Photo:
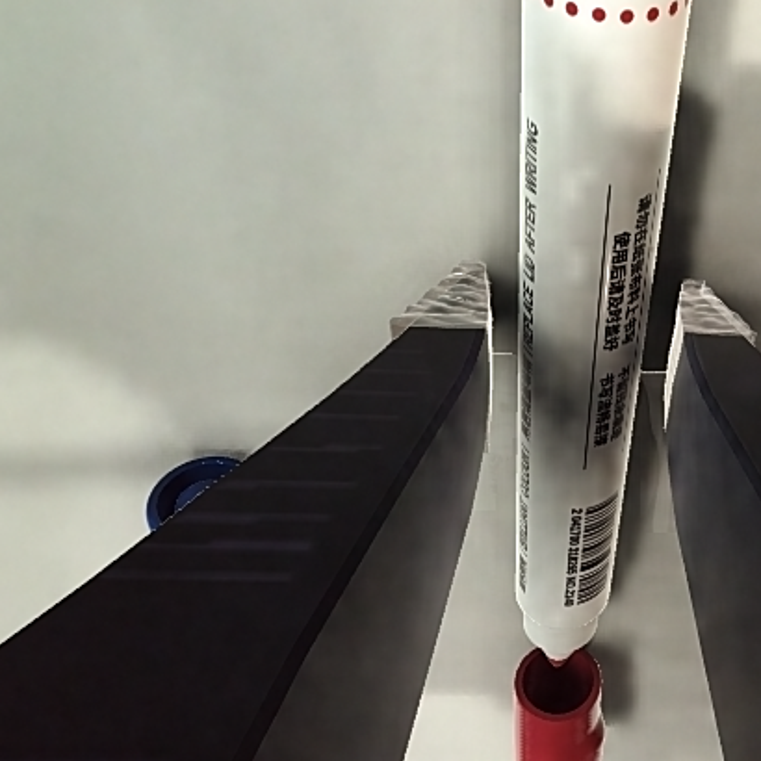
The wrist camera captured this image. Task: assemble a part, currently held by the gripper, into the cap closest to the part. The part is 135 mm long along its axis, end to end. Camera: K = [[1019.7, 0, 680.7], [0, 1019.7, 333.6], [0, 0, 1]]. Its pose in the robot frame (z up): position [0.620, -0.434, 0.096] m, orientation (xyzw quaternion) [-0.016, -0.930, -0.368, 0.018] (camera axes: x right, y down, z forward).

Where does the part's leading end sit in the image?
(557, 663)

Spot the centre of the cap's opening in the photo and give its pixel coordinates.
(558, 680)

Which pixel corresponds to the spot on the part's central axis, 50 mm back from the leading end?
(571, 483)

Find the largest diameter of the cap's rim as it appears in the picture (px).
72 px

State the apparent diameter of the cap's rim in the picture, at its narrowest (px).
66 px

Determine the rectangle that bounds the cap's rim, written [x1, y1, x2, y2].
[522, 648, 593, 713]

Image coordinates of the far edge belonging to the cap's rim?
(559, 647)

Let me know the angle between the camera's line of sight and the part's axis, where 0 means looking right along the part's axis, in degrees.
28 deg

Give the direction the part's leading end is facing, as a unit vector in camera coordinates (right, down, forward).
[-0.12, 0.72, 0.68]

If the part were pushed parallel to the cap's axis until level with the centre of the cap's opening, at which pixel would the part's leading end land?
(557, 668)

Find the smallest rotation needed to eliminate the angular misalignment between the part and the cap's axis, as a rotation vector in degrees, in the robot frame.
[1, 0, 1]

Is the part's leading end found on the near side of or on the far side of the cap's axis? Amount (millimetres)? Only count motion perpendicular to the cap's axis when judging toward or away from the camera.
Far side, 2.2 mm

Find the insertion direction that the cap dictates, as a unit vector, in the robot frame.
[0.12, 0.99, 0.00]

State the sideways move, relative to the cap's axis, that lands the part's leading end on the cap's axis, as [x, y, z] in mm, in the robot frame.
[-0.3, 0.0, 2.2]

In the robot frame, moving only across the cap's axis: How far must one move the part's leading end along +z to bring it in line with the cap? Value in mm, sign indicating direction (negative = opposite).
2.2

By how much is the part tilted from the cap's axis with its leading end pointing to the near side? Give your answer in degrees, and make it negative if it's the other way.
-1
